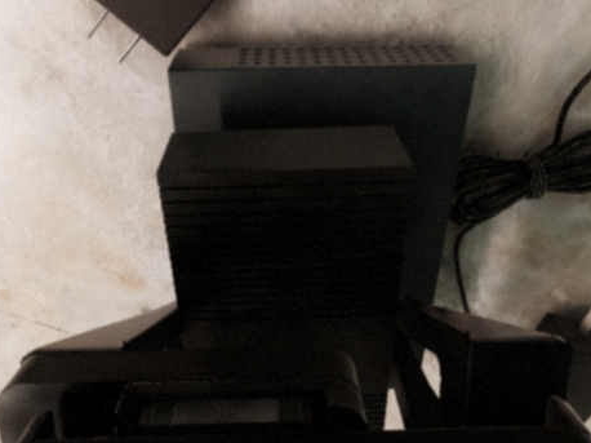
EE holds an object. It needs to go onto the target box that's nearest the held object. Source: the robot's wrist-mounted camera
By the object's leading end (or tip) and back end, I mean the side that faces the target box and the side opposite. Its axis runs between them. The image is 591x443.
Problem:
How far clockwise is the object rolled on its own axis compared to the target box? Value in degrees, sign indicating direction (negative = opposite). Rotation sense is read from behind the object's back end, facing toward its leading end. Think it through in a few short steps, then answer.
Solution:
Across its leading end, its midline runs from (195, 304) to (377, 298)
Matched to the target box, that would run from (195, 303) to (377, 300)
So it's rolled about 1° counterclockwise
=> -1
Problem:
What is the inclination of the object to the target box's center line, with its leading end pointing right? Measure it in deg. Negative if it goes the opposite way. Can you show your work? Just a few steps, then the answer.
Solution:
Leading end at (286, 301)
20 mm back along its center line: (288, 344)
If it were straight, that would be at (288, 345)
The difference has a component of 0.3 px right
At about 2.99 px/mm, that's 0.3 / 2.99 = 0.1 mm
Its back end leans asin(0.1 / 20) = 0° that way
=> 0
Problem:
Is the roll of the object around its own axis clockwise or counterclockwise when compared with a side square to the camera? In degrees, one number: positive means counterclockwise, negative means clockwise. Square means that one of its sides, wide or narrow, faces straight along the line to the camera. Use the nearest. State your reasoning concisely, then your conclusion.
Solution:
Across its leading end, its midline runs from (195, 304) to (377, 298)
Square to the camera, that would run from (195, 305) to (377, 297)
So it's rolled about 1° clockwise
=> -1
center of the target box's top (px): (315, 260)
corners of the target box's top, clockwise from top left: (165, 69), (479, 65), (418, 390), (203, 393)
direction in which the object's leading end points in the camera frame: [-0.01, -0.46, 0.89]
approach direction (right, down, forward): [-0.01, -0.47, 0.88]
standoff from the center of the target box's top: 17.7 mm
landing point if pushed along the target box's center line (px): (284, 269)
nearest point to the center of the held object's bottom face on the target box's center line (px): (319, 291)
